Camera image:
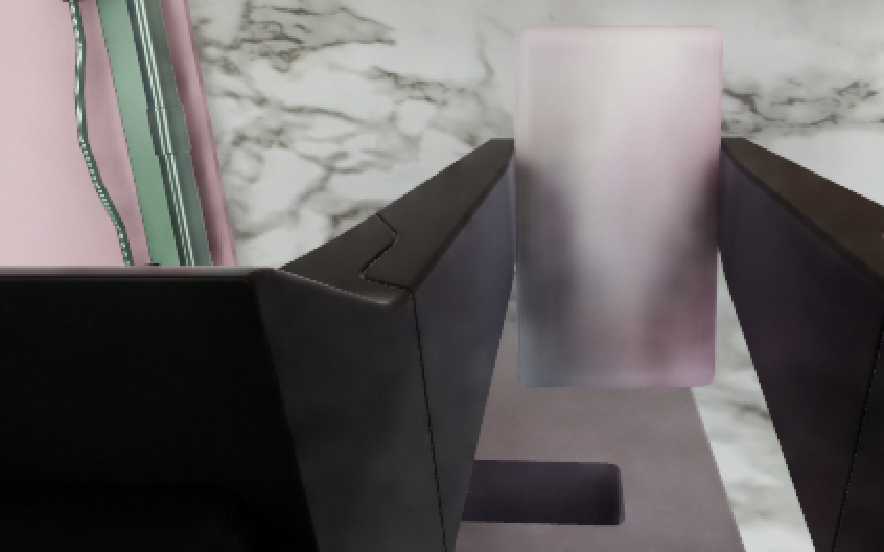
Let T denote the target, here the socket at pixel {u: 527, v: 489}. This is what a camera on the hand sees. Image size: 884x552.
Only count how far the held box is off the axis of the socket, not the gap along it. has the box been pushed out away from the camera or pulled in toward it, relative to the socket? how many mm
pulled in toward the camera, 5.2 mm

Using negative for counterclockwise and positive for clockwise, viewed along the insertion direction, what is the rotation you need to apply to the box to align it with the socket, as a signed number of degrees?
+2°

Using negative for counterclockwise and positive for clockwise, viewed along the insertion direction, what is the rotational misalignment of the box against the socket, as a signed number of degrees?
-2°

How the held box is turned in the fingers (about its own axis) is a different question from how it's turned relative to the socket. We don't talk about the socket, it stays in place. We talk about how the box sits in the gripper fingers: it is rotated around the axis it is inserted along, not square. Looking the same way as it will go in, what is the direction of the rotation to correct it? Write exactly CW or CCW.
CW

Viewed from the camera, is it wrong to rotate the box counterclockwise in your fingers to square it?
Yes

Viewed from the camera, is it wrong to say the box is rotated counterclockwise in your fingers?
No

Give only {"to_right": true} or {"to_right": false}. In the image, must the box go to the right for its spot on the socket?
{"to_right": false}

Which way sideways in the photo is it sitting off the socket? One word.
right

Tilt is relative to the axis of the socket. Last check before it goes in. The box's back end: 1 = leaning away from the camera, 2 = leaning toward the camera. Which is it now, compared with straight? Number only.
1

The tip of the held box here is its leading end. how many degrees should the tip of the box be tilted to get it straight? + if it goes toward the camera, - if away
-2°
